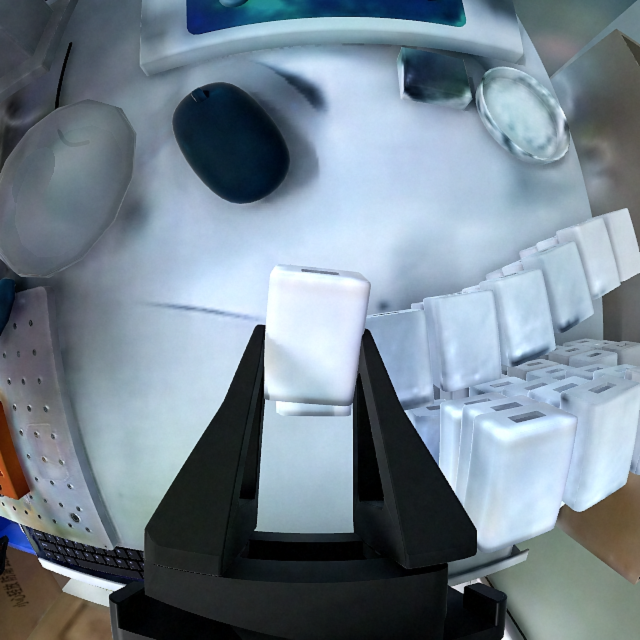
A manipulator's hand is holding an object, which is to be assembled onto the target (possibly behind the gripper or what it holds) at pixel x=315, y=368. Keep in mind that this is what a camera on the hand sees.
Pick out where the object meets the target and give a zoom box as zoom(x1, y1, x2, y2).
zoom(120, 140, 470, 490)
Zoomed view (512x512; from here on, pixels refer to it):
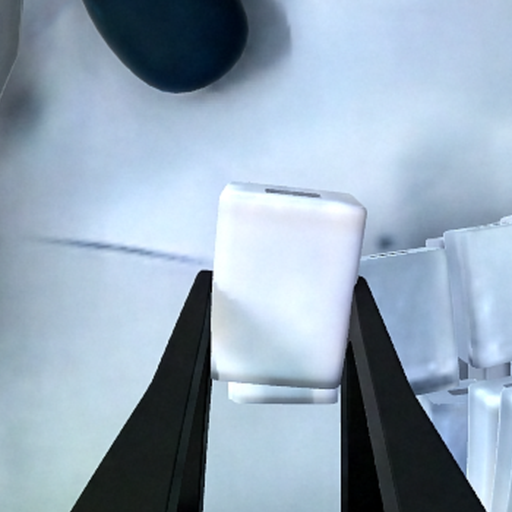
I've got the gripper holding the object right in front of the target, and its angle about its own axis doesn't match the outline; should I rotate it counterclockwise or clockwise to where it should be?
Rotate it 6° counterclockwise.
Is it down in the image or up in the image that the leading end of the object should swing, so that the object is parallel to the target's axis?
down
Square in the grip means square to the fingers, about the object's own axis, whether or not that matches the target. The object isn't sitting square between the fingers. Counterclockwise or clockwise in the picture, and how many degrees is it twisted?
Clockwise, 3°
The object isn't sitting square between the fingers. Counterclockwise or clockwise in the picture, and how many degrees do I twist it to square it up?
Counterclockwise, 3°
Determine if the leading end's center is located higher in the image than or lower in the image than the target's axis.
higher
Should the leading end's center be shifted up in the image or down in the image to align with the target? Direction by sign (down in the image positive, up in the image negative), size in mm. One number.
21
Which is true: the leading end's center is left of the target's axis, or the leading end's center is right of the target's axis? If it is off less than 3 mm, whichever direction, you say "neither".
neither
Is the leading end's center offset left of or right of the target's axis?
left
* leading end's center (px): [281, 268]
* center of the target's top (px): [285, 334]
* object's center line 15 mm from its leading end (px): [283, 289]
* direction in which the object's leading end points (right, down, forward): [-0.04, -0.32, 0.95]
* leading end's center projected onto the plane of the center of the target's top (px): [281, 266]
